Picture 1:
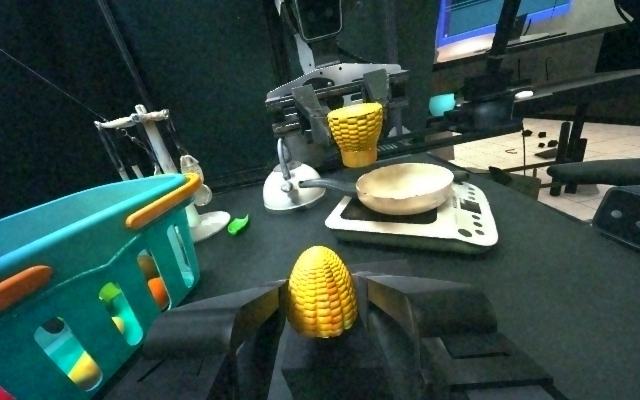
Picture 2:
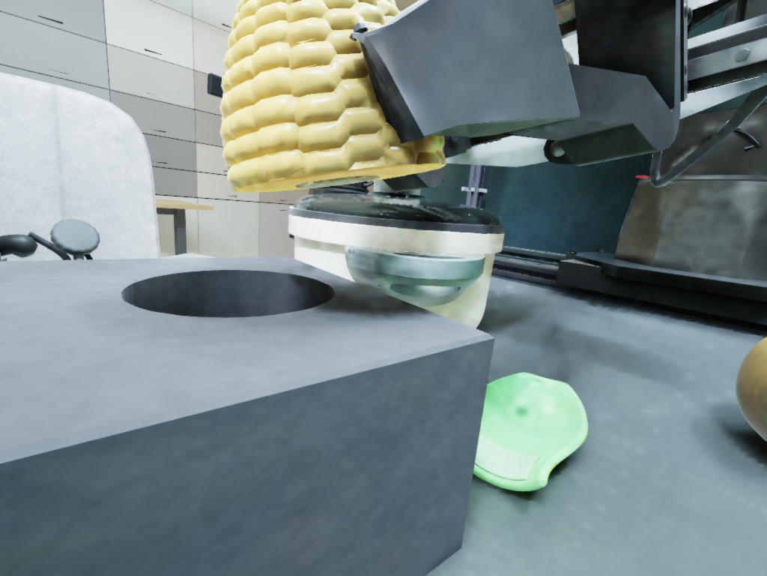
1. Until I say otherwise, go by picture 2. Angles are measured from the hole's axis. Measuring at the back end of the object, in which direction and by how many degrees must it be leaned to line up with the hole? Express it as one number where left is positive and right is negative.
-12°

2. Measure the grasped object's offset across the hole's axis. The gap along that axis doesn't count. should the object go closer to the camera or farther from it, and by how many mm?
farther from the camera, 12 mm

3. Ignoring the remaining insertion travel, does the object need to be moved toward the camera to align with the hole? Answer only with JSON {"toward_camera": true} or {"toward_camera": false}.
{"toward_camera": false}

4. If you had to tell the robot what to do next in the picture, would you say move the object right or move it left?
I'd say move it left.

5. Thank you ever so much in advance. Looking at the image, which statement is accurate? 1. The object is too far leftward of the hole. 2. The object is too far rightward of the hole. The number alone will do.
2

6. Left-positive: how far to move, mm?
20 mm
